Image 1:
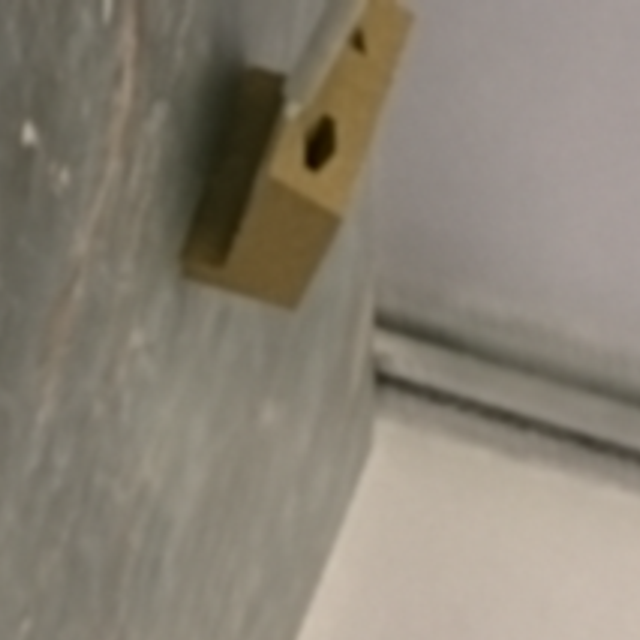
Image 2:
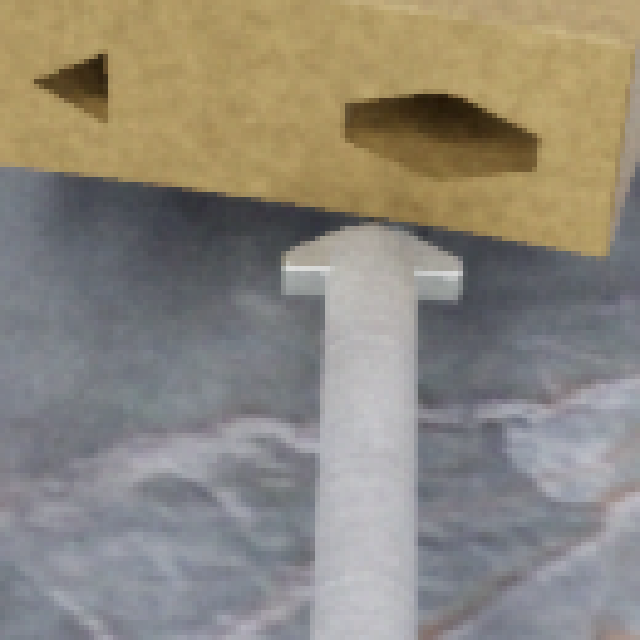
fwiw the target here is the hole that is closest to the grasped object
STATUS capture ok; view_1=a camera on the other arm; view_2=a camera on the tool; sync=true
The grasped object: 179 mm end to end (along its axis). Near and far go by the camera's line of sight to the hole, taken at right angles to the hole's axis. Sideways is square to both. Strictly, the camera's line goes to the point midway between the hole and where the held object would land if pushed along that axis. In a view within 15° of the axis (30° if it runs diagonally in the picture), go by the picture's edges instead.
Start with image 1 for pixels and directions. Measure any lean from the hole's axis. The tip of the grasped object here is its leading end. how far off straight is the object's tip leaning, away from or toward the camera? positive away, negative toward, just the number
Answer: +12.5°

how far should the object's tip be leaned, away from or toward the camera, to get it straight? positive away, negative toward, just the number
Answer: -12.5°

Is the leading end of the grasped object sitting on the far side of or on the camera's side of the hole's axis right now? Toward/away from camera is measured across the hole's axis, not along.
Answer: Far side

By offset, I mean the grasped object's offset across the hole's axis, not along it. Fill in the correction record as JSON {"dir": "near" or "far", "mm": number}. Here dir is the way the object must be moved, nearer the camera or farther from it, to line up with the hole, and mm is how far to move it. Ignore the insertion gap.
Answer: {"dir": "near", "mm": 3.5}

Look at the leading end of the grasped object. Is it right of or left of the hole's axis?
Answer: Left

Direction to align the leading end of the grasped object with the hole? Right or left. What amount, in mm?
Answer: 9.5 mm right
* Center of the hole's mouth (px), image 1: [319, 143]
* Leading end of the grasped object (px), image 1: [294, 99]
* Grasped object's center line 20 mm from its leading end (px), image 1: [313, 63]
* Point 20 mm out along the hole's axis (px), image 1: [344, 91]
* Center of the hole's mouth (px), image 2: [439, 136]
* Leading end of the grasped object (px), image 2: [372, 239]
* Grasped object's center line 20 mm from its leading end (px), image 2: [368, 387]
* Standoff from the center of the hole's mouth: 3.0 mm
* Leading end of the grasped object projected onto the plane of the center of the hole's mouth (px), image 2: [380, 219]
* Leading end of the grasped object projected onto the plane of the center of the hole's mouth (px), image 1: [290, 107]

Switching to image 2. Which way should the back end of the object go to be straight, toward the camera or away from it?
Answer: Away from the camera, by 4.3°.

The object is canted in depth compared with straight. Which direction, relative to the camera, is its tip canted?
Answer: Away from the camera

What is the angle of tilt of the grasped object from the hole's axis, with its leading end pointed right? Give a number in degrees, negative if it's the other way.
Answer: -11.9
